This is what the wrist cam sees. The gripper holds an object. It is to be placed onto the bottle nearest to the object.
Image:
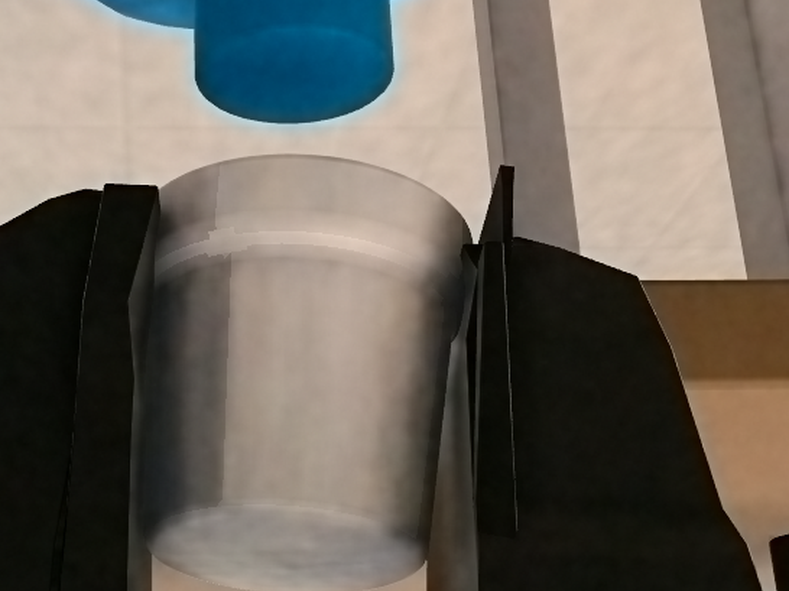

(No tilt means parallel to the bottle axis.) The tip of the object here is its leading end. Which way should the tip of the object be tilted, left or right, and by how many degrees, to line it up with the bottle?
Left, 5 degrees
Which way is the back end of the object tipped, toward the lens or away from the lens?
Toward the lens
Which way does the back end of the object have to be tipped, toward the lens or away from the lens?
Away from the lens
